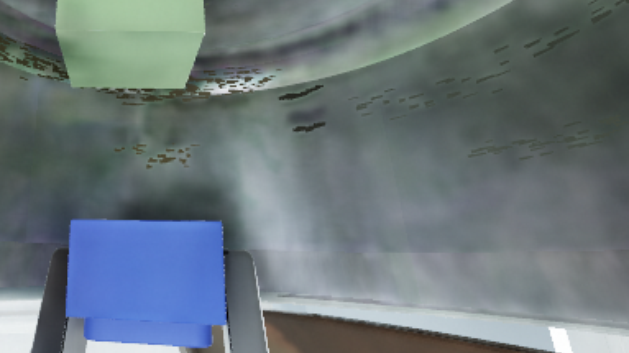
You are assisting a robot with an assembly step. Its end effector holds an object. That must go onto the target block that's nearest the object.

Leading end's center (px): (152,222)

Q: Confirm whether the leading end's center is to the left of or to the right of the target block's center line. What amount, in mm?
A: Right, 5.5 mm

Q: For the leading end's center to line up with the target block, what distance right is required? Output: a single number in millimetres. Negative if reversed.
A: -5.5

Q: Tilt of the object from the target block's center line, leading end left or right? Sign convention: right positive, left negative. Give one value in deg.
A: 1

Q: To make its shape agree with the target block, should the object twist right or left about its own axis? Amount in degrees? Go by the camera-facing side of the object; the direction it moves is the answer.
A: Right, 11 degrees

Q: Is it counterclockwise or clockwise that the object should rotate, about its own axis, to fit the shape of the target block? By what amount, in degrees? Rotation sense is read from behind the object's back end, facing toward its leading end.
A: Clockwise, 11 degrees

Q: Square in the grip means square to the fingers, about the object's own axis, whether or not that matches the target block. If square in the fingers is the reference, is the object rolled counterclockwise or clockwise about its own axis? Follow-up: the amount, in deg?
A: Counterclockwise, 2 degrees

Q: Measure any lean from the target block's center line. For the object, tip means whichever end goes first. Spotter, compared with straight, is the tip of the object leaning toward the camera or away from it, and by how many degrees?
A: Toward the camera, 3°

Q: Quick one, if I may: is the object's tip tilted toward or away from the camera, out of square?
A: Toward
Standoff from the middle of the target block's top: 36.6 mm

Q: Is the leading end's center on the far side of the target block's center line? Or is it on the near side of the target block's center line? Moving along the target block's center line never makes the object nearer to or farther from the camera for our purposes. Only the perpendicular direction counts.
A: Far side

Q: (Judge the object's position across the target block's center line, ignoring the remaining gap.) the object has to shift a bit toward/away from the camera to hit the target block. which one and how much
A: toward, 11.8 mm
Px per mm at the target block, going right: 4.1
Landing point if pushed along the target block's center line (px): (150,83)
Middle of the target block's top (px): (129,64)
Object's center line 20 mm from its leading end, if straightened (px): (153,313)
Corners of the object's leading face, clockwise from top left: (70,219), (222,221), (217,225), (103,224)
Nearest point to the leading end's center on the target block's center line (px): (128,217)

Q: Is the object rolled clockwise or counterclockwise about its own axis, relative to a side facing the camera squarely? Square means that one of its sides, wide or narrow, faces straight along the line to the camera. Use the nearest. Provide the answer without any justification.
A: Counterclockwise
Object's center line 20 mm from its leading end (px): (152,313)
